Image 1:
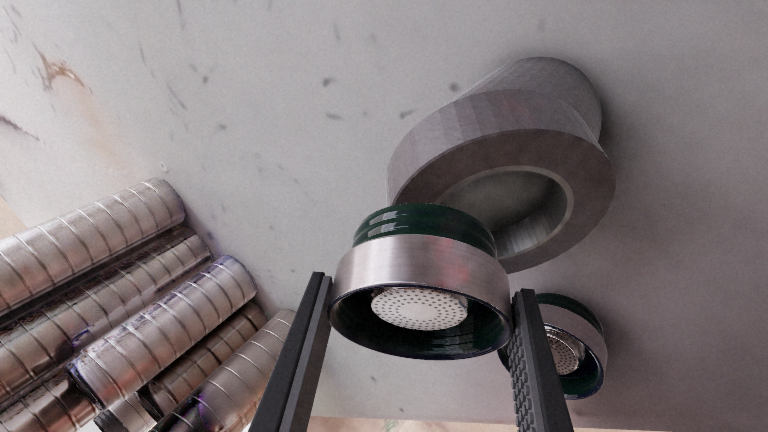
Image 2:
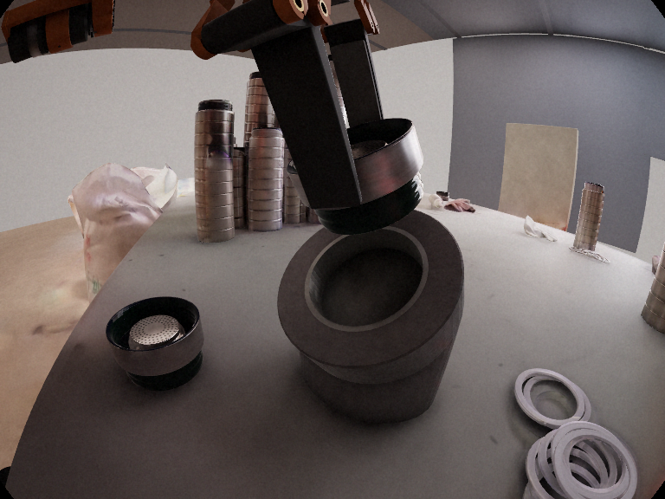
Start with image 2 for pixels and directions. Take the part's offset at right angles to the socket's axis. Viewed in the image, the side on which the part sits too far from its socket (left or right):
Right
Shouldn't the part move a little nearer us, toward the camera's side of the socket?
Yes
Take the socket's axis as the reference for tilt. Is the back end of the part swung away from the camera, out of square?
Yes
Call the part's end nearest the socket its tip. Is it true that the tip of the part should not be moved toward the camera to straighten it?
Yes
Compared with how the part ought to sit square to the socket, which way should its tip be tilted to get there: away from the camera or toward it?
Away from the camera
